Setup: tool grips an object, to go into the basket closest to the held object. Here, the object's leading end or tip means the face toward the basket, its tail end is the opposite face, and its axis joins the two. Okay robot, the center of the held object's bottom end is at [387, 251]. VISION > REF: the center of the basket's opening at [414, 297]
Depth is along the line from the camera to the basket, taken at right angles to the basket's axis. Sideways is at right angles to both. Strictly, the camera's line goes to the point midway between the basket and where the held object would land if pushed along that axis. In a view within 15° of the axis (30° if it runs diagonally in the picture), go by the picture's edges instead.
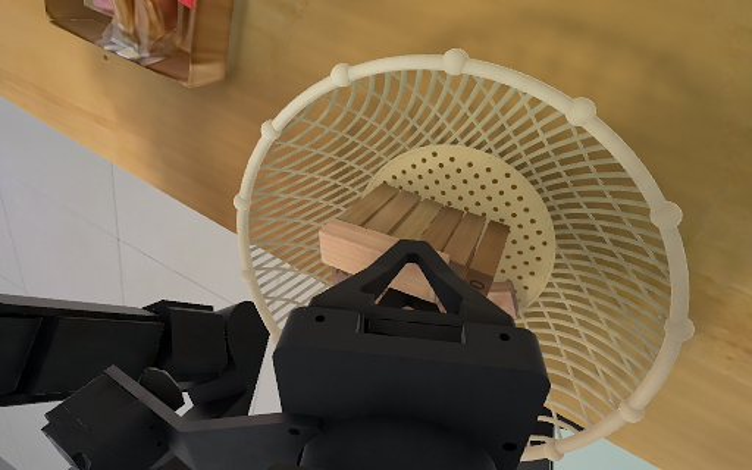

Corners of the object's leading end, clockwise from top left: [332, 217], [450, 254], [445, 287], [335, 249]
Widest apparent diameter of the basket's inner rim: 453 px
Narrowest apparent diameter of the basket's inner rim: 366 px
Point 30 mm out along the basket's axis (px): [395, 330]
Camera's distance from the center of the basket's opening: 22.7 cm
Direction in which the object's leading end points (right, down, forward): [0.47, -0.52, 0.71]
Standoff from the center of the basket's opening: 6.3 mm
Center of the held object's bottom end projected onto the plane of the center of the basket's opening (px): [392, 246]
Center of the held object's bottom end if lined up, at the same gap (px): [410, 303]

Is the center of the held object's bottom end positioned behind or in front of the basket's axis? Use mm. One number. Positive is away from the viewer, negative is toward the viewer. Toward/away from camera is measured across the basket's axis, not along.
-19.3

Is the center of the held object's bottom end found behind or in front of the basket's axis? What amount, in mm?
In front, 19.3 mm

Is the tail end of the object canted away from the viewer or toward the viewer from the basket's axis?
Away

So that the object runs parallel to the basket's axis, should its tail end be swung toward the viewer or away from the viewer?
Toward
